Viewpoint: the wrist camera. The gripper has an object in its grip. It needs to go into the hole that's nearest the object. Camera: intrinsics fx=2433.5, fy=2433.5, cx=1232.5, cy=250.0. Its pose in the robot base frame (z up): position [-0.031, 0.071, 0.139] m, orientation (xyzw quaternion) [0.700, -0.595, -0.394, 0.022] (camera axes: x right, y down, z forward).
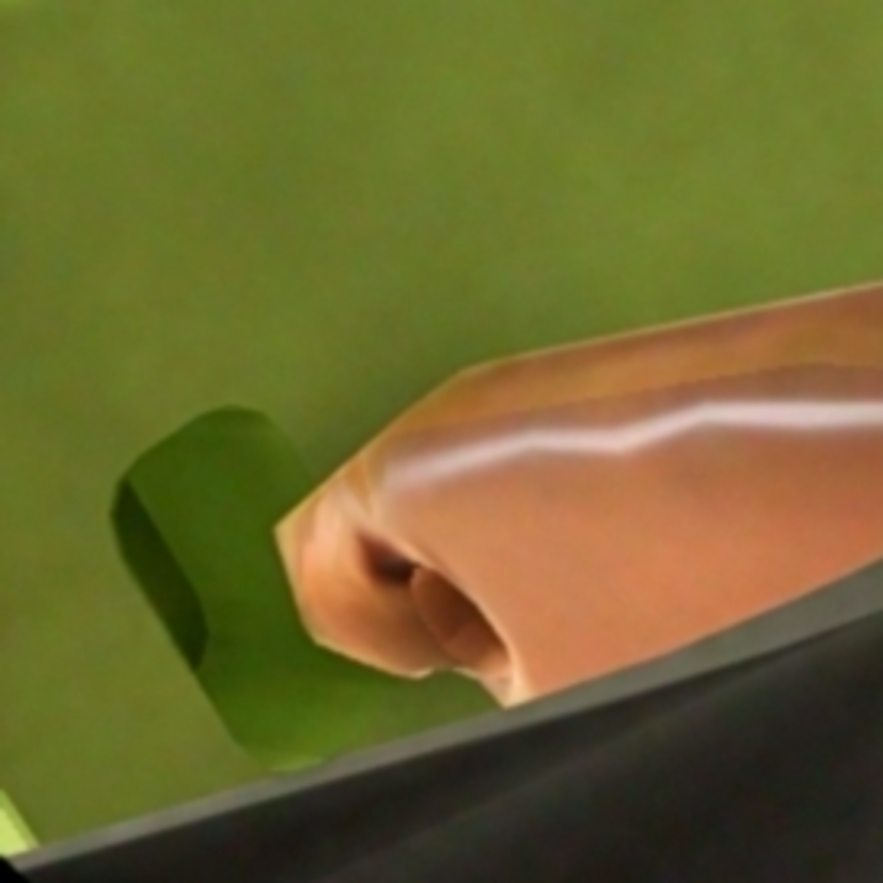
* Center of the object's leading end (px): (313, 537)
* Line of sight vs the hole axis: 30°
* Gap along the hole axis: 9.0 mm
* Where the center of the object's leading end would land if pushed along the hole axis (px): (232, 531)
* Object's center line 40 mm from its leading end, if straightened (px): (762, 568)

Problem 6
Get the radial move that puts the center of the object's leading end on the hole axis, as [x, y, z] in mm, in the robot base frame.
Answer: [-3.9, -1.6, 0.2]

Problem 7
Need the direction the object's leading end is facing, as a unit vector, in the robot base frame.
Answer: [-0.37, 0.93, 0.01]

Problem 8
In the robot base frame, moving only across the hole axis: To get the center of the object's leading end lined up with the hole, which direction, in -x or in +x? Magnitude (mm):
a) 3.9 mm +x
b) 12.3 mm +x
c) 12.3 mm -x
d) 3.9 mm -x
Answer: d

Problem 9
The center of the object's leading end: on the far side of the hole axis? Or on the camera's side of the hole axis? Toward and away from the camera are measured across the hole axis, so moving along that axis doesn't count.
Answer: Camera's side

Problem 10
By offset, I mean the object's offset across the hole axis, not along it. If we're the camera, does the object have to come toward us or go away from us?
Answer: away from us

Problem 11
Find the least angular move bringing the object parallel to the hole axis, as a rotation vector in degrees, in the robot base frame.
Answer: [0, 0, 0]
